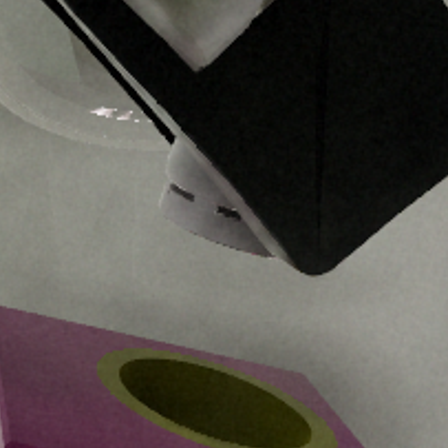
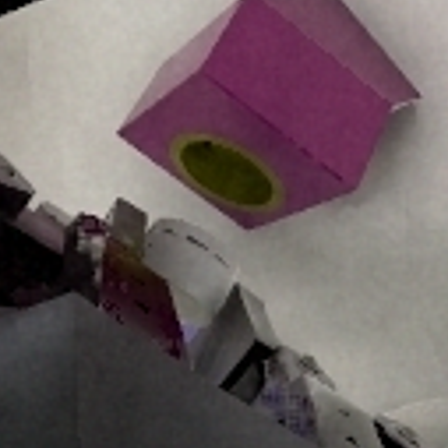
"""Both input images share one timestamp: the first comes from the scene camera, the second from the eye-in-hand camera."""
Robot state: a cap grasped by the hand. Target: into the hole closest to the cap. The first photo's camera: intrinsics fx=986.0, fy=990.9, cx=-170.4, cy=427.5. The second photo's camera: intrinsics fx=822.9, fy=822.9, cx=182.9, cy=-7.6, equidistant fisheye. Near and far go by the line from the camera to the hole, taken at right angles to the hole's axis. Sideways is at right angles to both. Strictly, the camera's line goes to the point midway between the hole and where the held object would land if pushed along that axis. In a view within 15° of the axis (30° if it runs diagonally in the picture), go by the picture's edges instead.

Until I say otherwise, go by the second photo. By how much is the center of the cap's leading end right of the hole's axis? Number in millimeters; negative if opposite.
1.8

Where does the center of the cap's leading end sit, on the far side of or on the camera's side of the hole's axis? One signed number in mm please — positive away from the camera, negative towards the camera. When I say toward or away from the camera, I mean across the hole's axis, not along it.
-2.9

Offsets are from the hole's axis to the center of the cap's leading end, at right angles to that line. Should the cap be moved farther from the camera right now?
Yes
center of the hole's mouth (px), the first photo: (213, 400)
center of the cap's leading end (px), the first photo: (250, 231)
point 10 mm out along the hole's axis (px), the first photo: (245, 324)
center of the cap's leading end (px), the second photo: (194, 247)
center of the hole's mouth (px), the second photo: (226, 174)
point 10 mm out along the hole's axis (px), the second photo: (206, 210)
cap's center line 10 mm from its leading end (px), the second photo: (172, 285)
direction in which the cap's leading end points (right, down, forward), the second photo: [0.46, -0.64, 0.61]
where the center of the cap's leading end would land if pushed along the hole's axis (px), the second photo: (236, 173)
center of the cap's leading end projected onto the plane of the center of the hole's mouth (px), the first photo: (185, 391)

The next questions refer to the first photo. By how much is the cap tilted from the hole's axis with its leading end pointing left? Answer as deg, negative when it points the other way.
-1
